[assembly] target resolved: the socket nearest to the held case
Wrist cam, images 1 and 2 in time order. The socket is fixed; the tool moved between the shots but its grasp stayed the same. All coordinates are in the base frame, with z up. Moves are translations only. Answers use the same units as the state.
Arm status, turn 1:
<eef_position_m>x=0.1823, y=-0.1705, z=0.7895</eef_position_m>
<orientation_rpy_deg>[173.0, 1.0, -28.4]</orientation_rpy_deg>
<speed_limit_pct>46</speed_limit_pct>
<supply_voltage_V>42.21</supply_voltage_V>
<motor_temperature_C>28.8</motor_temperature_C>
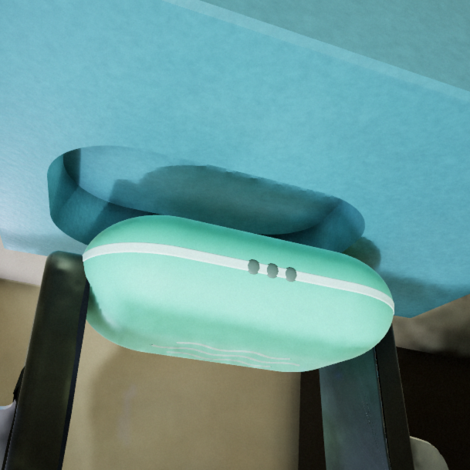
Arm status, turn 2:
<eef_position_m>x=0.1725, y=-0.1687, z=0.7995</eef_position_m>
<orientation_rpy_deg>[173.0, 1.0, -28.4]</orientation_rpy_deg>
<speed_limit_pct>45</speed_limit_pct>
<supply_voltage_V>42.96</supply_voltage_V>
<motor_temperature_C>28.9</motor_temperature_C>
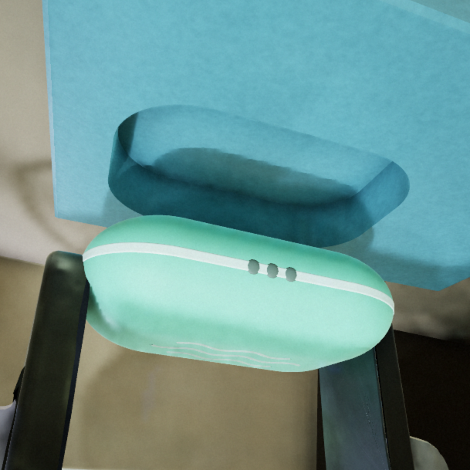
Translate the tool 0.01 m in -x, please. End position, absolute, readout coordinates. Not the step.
x=0.1625, y=-0.1687, z=0.7995
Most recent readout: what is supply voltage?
42.96 V
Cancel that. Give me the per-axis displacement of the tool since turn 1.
x=-0.0098, y=0.0018, z=0.0100
